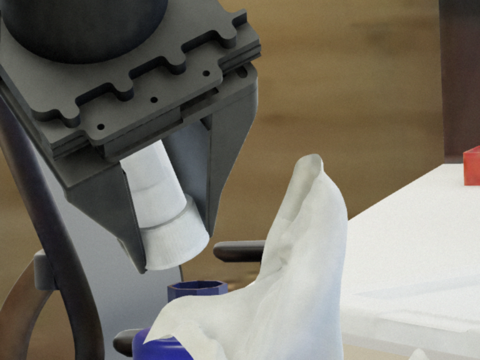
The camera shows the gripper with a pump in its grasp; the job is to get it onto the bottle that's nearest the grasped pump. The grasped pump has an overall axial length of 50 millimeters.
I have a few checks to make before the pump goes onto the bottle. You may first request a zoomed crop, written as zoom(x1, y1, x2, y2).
zoom(60, 120, 270, 330)
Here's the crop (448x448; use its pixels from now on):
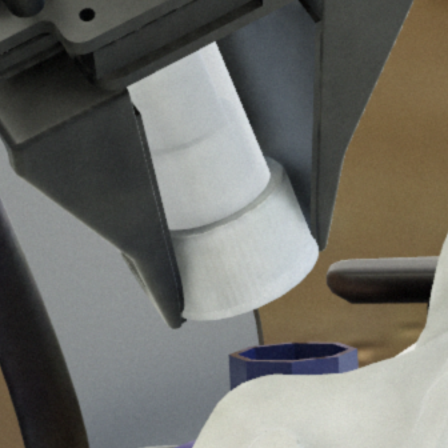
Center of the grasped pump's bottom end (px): [244, 276]
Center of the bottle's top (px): [292, 351]
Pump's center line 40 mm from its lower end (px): [162, 80]
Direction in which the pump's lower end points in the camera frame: [0.33, 0.85, 0.41]
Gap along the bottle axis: 13 mm
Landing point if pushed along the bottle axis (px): [247, 348]
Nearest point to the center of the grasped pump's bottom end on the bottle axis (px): [289, 279]

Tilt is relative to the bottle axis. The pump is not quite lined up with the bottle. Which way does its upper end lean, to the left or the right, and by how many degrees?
To the left, 18°

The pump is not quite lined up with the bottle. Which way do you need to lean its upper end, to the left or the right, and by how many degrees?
To the right, 18°

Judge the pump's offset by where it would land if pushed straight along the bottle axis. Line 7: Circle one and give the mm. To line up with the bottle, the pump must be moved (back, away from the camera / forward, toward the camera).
Forward, toward the camera, 6 mm

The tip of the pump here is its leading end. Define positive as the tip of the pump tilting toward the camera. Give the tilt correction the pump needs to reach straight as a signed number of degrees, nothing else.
19

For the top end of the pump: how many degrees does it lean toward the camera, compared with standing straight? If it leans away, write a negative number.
+19°
